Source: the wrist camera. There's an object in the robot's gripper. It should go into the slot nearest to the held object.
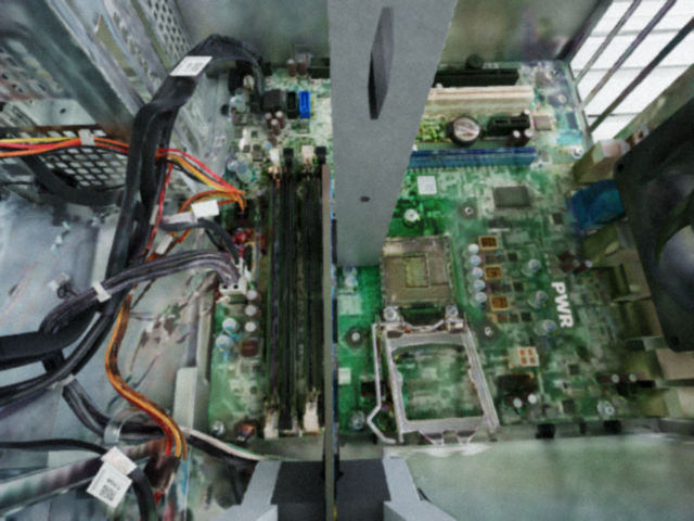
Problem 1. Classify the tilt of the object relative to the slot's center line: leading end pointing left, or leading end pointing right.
Right

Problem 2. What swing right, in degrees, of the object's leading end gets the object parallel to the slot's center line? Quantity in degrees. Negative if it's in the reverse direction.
-3

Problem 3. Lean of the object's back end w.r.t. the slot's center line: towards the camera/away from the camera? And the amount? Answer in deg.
19 degrees away
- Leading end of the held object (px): (328, 182)
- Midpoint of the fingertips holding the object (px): (332, 488)
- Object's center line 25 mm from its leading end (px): (329, 305)
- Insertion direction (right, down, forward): [-0.04, -0.95, 0.32]
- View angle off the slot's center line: 45 degrees
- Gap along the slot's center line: 28.5 mm
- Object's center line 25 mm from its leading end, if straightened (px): (332, 303)
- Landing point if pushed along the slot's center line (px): (325, 71)
